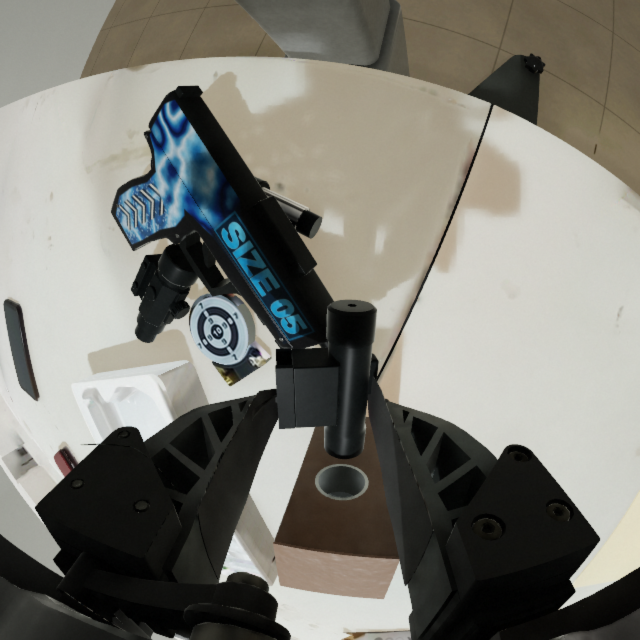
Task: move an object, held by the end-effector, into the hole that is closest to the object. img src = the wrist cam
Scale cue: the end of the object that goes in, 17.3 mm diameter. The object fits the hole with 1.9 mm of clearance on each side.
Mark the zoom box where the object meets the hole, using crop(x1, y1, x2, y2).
crop(210, 250, 480, 520)
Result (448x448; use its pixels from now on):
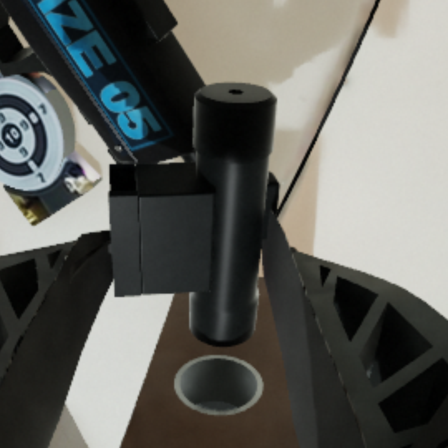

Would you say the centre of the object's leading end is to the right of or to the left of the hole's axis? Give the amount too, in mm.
Left, 0.3 mm

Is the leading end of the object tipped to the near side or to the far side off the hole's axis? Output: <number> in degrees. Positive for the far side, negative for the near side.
+4

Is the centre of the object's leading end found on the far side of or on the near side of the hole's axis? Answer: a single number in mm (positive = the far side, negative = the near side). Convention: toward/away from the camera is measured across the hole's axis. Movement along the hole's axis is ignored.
+4.3

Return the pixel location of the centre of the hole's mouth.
(218, 383)

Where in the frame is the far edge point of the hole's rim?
(220, 358)

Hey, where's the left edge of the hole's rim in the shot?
(179, 380)

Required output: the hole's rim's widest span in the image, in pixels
78 px

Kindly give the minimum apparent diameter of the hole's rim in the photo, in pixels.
52 px

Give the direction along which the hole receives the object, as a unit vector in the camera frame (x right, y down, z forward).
[-0.02, 0.96, 0.27]

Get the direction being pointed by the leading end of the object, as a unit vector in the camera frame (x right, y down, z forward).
[-0.01, 0.94, 0.33]

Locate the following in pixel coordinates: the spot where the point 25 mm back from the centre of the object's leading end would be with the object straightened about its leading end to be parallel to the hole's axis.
(227, 246)

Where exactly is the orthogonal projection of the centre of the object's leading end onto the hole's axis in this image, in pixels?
(222, 337)

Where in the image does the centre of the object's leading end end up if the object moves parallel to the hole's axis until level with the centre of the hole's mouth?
(218, 373)

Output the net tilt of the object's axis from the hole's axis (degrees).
4 degrees
